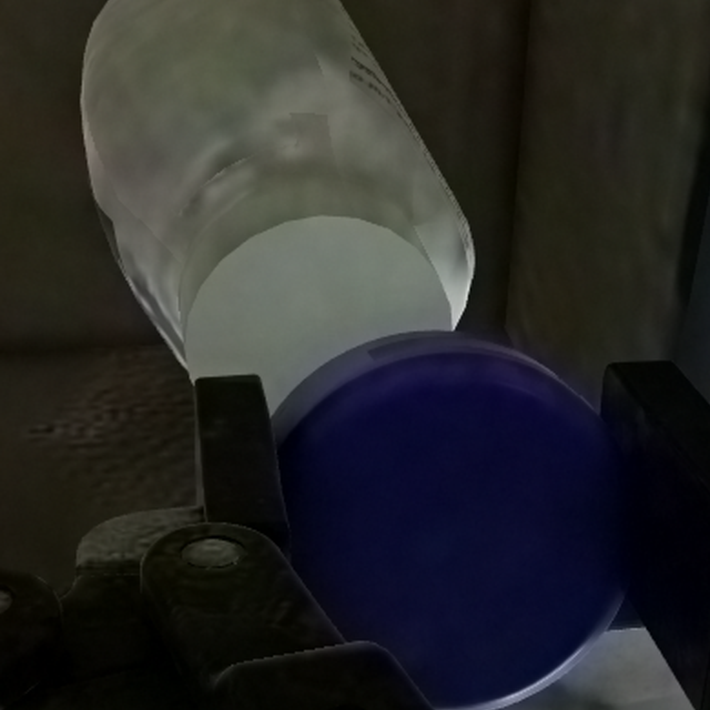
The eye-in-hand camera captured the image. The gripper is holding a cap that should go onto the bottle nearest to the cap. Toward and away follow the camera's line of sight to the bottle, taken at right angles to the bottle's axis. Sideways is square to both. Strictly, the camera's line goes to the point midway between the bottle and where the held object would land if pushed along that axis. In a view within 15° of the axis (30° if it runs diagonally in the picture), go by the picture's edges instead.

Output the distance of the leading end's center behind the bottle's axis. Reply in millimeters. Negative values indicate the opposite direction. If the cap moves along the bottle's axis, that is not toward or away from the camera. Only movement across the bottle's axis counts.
3

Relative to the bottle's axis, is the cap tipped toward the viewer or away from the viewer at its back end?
toward

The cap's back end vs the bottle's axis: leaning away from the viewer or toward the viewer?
toward
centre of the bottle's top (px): [318, 342]
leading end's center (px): [421, 500]
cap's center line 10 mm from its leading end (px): [437, 526]
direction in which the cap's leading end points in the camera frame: [0.00, -0.26, 0.97]
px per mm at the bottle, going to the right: 7.4
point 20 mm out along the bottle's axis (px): [338, 408]
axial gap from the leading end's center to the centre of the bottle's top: 41 mm
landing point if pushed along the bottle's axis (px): [365, 349]
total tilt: 14 degrees
